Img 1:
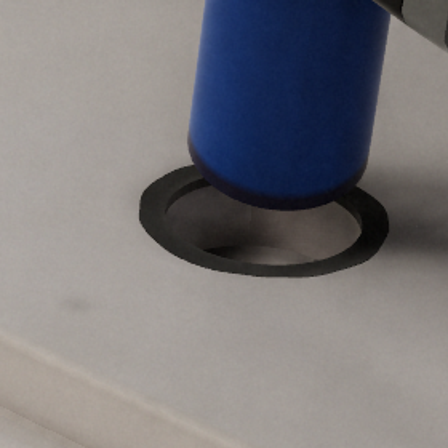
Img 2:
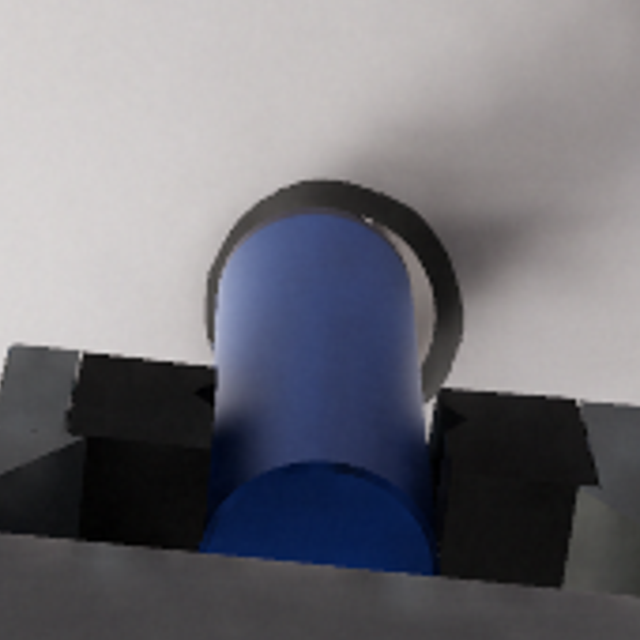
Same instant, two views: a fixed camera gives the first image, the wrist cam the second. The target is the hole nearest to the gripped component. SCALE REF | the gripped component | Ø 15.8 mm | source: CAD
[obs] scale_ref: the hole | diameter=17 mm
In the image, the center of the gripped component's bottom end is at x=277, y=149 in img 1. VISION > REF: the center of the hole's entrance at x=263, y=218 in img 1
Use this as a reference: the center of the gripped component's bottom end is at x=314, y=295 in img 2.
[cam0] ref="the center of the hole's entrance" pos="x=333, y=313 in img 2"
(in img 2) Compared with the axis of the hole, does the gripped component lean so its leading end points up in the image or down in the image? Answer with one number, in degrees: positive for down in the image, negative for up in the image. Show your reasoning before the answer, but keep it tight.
Leading end at x=314, y=295
30 mm back along its center line: x=316, y=450
If it were straight, that would be at x=236, y=351
The difference has a component of 98.8 px down in the image
At about 13.84 px/mm, that's 98.8 / 13.84 = 7.1 mm
Its rear end leans asin(7.1 / 30) = 14° that way, so its leading end points up in the image
So: -14

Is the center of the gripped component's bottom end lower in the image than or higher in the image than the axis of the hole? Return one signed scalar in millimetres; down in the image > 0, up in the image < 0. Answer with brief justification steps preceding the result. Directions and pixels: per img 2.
Leading end at x=314, y=295, hole at x=333, y=313
Gap along the axis ≈ 5.6 mm
Pushed straight in, it lands at x=327, y=286
Its miss has a component of 26.4 px up in the image
Scale that way ≈ 11.86 px/mm
Offset = 26.4 / 11.86 = 2.2 mm
So: -2.2

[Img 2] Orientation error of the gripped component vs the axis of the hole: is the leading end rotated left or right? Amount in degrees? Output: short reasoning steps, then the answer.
Leading end at x=314, y=295
30 mm back along its center line: x=316, y=450
If it were straight, that would be at x=236, y=351
The difference has a component of 76.5 px right
At about 13.8 px/mm, that's 76.5 / 13.8 = 5.5 mm
Its rear end leans asin(5.5 / 30) = 11° that way, so its leading end points left
So: left, 11 deg
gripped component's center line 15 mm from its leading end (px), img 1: x=295, y=24
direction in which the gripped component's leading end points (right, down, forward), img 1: [-0.12, 0.66, 0.74]
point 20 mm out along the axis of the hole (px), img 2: x=286, y=349
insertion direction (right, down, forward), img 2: [0.24, -0.14, 0.96]
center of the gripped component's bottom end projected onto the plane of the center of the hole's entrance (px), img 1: x=272, y=207

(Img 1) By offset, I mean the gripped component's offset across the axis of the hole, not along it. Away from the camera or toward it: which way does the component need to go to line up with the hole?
toward

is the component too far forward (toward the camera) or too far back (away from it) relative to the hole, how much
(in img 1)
too far back, 2.2 mm
